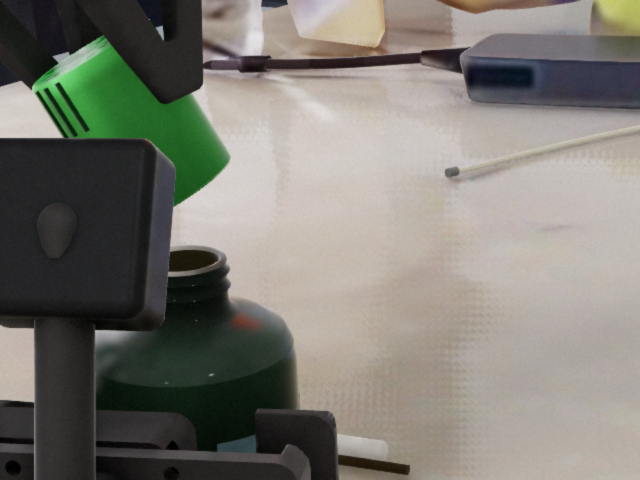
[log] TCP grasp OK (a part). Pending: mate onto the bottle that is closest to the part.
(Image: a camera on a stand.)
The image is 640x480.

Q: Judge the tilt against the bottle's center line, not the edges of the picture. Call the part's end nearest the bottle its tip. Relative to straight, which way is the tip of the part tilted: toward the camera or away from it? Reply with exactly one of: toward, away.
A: toward
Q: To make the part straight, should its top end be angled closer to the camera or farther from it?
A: It should be angled closer to the camera.
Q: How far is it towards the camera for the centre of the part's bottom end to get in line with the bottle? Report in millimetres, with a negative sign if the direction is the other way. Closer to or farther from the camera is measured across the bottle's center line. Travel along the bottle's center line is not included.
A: -0.7
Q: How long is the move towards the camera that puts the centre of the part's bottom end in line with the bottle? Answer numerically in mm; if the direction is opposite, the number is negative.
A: -0.7
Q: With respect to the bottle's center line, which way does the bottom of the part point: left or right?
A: Right
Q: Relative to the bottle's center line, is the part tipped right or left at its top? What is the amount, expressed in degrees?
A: Left, 27°
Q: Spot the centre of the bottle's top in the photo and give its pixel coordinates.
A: [182, 258]
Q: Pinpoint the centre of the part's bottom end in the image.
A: [175, 190]
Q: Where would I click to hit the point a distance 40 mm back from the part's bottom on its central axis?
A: [97, 68]
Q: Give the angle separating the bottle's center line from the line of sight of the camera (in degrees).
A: 72°
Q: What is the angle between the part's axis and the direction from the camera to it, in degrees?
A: 79°
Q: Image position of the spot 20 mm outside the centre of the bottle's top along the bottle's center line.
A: [176, 190]
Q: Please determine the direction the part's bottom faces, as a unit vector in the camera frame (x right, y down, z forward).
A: [0.50, 0.82, 0.26]
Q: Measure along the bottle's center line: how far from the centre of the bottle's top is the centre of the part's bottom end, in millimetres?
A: 20.1 mm
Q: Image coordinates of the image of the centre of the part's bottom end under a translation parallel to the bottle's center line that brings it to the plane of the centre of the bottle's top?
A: [180, 259]
